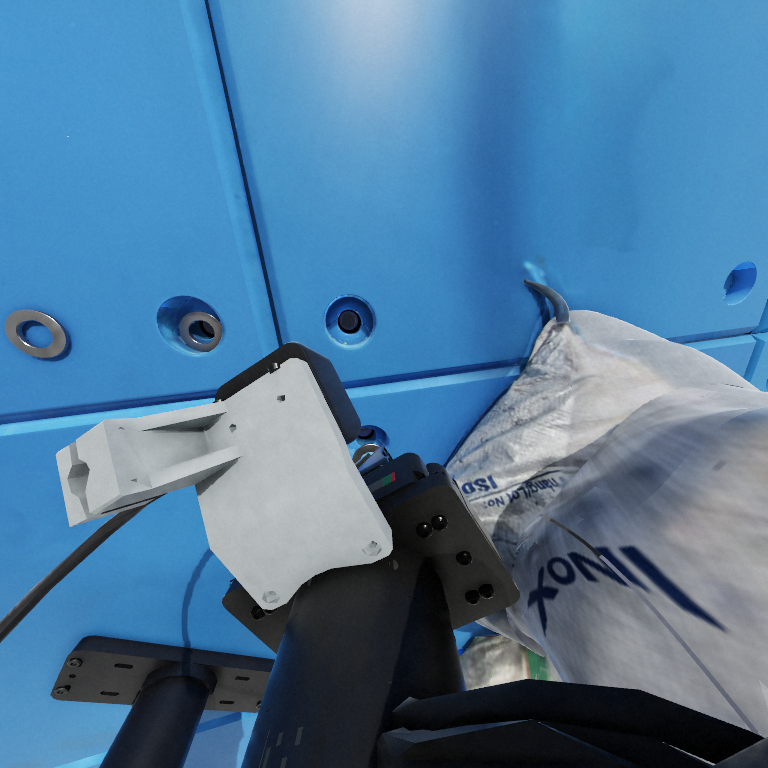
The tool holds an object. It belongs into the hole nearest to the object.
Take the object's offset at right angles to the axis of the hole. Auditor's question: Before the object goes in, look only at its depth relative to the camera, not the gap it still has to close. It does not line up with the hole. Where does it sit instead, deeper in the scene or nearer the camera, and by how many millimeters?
Deeper in the scene, 1.7 mm
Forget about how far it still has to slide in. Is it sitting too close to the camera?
No
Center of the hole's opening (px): [367, 445]
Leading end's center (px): [370, 460]
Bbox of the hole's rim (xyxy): [345, 425, 389, 464]
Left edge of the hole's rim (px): [345, 450]
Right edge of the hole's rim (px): [389, 440]
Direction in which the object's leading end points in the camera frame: [-0.09, -0.11, 0.99]
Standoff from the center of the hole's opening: 2.17 cm
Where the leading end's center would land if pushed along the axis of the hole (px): [367, 446]
